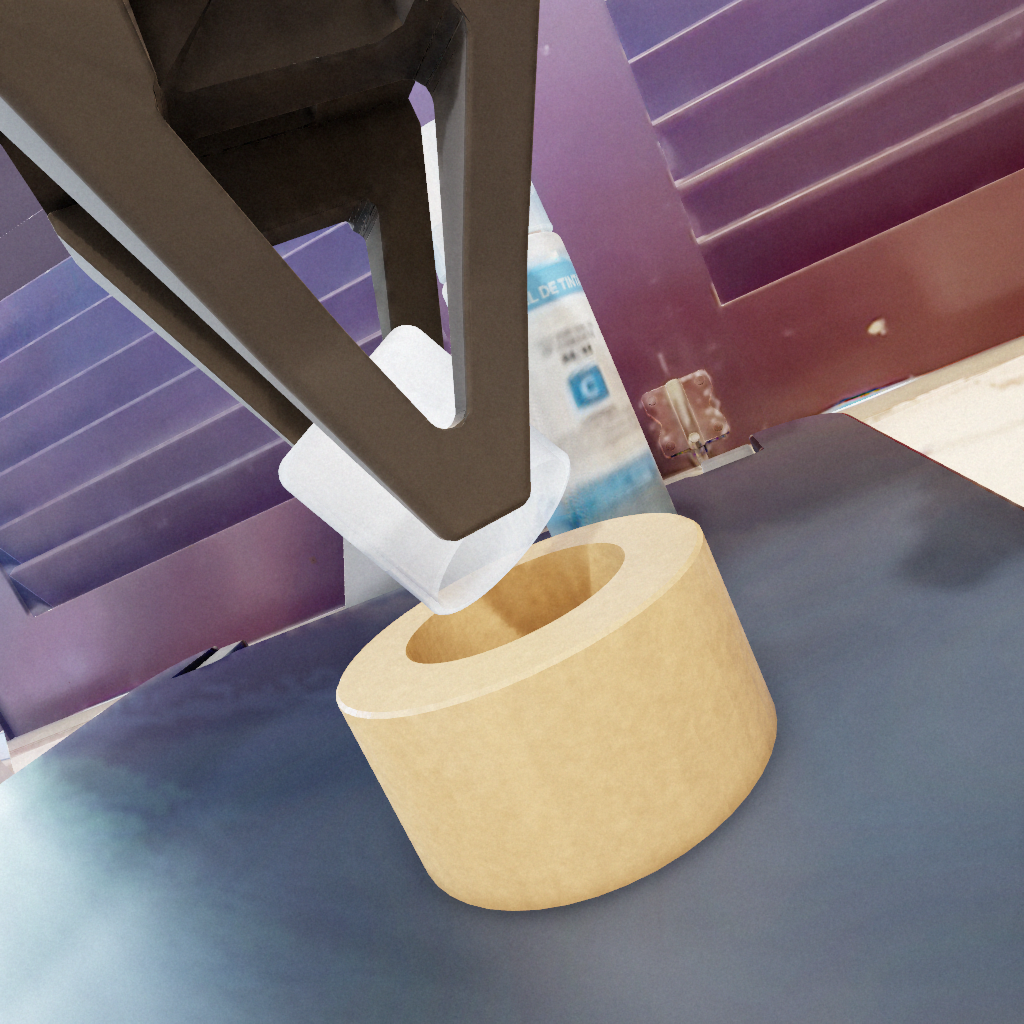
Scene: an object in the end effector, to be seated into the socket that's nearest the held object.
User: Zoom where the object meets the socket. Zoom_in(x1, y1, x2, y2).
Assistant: zoom_in(260, 340, 690, 770)
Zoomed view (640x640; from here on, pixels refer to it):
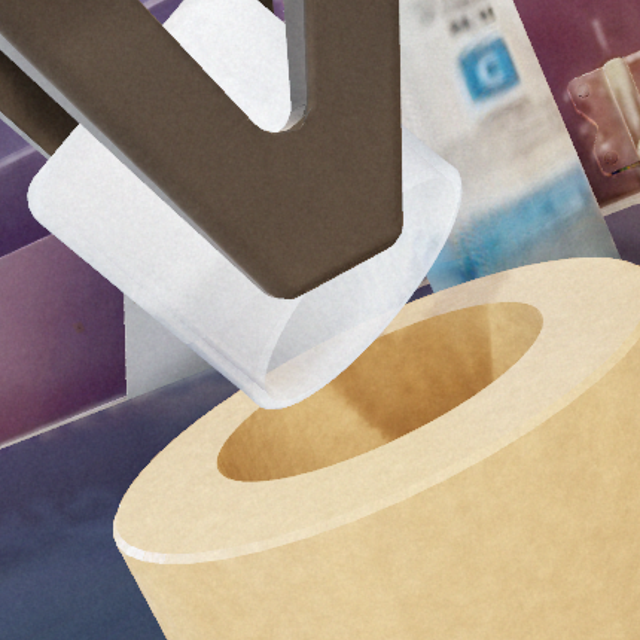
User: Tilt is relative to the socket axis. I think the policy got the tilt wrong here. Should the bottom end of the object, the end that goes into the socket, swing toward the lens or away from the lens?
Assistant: toward
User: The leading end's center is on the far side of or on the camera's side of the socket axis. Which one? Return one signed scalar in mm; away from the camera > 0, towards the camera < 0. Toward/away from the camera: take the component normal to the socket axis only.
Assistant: 7
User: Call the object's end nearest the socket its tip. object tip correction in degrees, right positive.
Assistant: -24
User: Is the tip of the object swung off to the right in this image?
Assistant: Yes.
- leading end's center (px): (356, 285)
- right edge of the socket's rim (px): (537, 308)
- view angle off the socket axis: 74°
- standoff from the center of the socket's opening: 10 mm
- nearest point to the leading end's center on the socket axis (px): (340, 305)
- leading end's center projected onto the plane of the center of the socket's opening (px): (391, 359)
